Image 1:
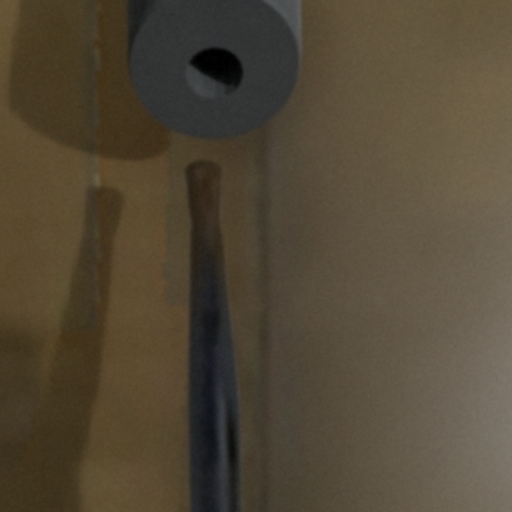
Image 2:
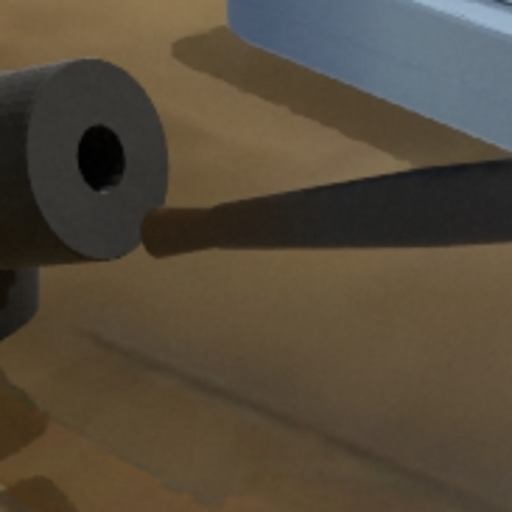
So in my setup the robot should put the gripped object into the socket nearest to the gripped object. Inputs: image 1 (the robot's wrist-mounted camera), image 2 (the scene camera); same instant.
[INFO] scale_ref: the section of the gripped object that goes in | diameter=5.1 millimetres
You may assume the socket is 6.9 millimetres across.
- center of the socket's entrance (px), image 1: (214,74)
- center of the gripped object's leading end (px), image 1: (203,173)
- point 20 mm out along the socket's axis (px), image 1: (217,240)
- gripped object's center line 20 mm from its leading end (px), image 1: (207,324)
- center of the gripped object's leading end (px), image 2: (157,232)
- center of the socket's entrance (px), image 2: (101,158)
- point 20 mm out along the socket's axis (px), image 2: (254,137)
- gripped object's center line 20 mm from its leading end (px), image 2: (321,218)
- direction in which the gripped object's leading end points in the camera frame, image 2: [-0.81, 0.09, 0.57]
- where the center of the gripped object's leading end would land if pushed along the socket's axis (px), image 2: (111,237)
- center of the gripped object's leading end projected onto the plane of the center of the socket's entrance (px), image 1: (202,126)

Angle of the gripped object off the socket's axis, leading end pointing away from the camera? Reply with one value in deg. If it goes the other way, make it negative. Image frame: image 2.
-1

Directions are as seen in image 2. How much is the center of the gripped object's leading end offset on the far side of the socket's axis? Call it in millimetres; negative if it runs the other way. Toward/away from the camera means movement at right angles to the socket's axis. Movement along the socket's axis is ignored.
+0.2

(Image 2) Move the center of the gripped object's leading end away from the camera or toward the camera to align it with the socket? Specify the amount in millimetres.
toward, 0.2 mm

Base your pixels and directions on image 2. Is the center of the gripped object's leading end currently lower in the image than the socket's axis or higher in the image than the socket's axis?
lower

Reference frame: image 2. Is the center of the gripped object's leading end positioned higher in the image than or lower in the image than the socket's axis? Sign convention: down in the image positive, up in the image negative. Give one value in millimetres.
+8.0

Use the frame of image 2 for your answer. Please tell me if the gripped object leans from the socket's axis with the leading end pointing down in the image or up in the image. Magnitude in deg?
0 degrees
